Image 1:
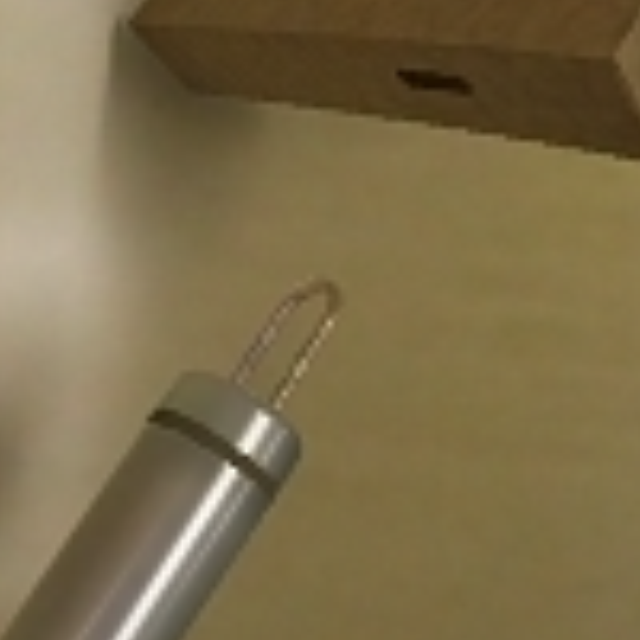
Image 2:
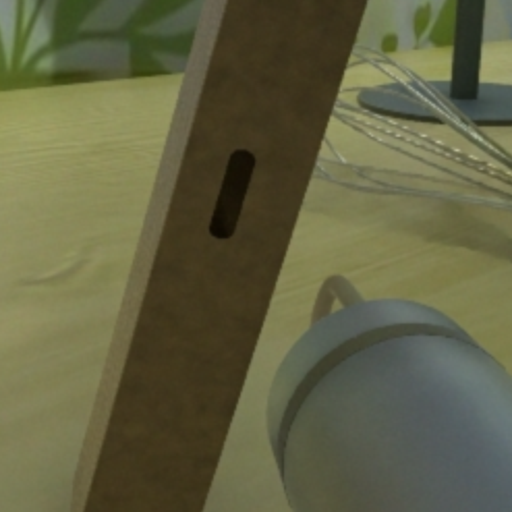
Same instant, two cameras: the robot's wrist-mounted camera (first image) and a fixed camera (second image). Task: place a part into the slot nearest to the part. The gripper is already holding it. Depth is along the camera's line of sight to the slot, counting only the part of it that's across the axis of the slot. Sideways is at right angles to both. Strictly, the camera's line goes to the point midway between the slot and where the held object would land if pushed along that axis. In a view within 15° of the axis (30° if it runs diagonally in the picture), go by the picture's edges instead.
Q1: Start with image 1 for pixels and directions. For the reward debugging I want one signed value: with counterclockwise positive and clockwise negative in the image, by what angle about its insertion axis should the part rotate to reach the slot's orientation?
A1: -5.9°

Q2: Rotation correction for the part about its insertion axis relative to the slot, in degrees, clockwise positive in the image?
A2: +5.9

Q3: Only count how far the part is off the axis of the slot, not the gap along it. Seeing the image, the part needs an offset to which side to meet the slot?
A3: The left

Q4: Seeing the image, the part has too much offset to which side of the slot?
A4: The right

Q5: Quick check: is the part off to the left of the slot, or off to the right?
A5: It's off to the right.

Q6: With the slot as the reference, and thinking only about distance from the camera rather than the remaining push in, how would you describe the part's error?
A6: Further from the camera than the target

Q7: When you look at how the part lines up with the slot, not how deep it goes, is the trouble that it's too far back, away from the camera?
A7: Yes

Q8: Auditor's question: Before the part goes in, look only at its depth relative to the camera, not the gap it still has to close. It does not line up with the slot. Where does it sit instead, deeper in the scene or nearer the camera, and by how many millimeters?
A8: Deeper in the scene, 6.5 mm

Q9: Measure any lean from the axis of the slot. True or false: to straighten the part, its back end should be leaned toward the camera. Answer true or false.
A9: false
